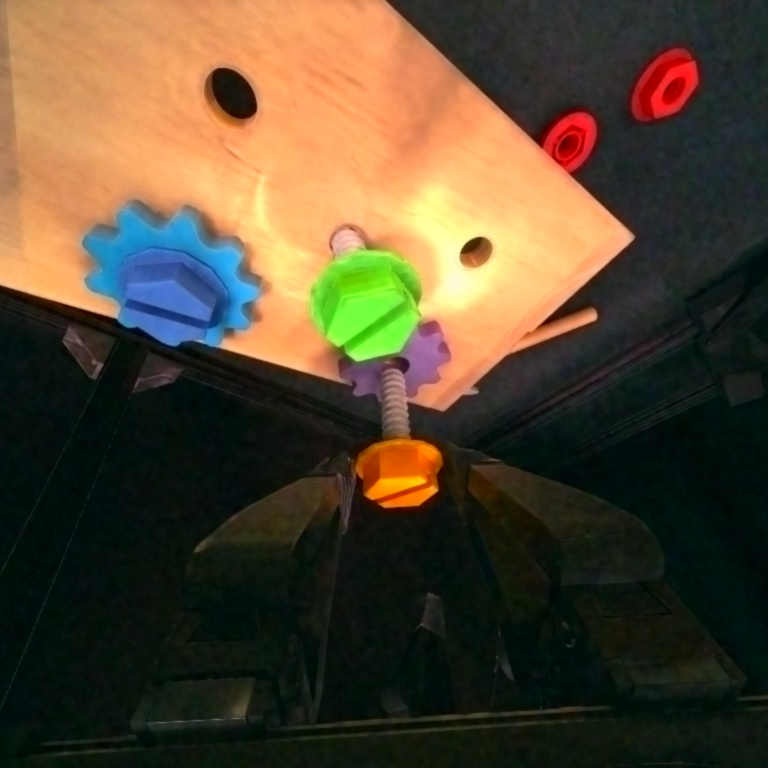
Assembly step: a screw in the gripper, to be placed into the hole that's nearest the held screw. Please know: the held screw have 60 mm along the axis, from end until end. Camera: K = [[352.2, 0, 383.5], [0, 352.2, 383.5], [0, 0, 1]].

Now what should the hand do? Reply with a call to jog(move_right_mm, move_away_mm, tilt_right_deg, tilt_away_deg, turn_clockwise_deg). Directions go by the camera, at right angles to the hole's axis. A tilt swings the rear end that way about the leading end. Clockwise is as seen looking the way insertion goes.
jog(3.1, -2.9, 6, 3, 0)
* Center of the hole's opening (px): [395, 367]
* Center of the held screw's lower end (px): [391, 375]
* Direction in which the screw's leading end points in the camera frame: [-0.04, -0.73, 0.68]
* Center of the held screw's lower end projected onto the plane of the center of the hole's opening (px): [390, 372]
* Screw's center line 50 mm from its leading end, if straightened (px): [412, 470]
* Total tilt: 7 degrees
